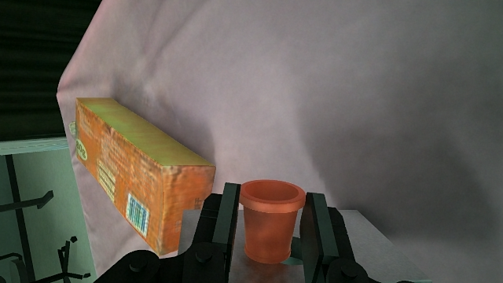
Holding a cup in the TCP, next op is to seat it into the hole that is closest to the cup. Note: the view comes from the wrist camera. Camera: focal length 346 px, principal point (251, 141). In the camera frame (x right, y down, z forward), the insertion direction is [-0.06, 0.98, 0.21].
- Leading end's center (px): (267, 251)
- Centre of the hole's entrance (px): (289, 249)
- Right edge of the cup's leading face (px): (290, 253)
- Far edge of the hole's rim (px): (289, 235)
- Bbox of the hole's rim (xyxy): [260, 235, 317, 265]
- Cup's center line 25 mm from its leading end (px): (270, 200)
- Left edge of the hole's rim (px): (260, 245)
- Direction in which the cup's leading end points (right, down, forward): [-0.05, 0.97, 0.22]
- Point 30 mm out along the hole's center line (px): (294, 189)
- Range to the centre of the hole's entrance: 17.3 cm
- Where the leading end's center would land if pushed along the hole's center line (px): (267, 255)
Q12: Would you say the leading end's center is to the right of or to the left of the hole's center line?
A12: Left
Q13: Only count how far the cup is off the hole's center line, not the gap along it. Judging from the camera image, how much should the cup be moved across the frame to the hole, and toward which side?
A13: 10.0 mm toward the right
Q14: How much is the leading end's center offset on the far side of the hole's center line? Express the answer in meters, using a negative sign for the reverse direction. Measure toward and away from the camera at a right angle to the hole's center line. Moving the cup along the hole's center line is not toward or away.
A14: -0.0076
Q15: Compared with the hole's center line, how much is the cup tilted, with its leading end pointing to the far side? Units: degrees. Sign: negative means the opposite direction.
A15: 0.8
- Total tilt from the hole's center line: 0.9 degrees
